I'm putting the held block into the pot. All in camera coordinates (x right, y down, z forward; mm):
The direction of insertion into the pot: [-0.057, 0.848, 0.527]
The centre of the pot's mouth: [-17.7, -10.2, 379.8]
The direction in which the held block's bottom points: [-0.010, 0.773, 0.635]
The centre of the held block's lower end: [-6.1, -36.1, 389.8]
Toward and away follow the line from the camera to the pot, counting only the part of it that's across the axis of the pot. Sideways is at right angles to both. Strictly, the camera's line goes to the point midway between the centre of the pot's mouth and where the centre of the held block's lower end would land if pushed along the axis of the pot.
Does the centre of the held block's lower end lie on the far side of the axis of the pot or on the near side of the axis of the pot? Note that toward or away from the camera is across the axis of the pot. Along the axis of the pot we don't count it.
Far side
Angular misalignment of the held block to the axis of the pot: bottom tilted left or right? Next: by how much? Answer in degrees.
Right, 3°
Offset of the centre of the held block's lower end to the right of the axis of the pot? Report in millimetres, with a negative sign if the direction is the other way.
10.7
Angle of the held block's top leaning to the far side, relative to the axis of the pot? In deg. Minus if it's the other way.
-8
